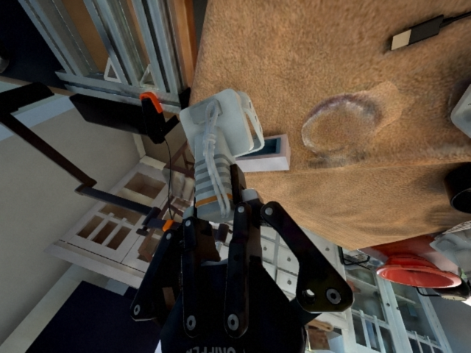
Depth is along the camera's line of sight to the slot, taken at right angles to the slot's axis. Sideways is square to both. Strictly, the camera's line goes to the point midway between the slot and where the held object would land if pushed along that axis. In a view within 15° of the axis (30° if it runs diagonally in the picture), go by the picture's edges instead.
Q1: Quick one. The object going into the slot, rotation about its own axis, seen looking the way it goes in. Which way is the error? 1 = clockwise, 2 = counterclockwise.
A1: 2

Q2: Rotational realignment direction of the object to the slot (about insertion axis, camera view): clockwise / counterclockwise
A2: clockwise

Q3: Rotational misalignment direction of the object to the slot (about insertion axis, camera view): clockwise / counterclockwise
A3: counterclockwise

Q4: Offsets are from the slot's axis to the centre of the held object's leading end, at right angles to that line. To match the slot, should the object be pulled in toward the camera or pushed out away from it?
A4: Pushed out

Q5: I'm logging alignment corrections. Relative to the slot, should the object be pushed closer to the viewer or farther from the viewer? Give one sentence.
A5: It should be pushed farther from the viewer.

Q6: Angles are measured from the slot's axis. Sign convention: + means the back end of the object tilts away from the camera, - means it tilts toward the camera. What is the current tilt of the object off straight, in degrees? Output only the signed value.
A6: -5

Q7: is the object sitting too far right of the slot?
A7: no
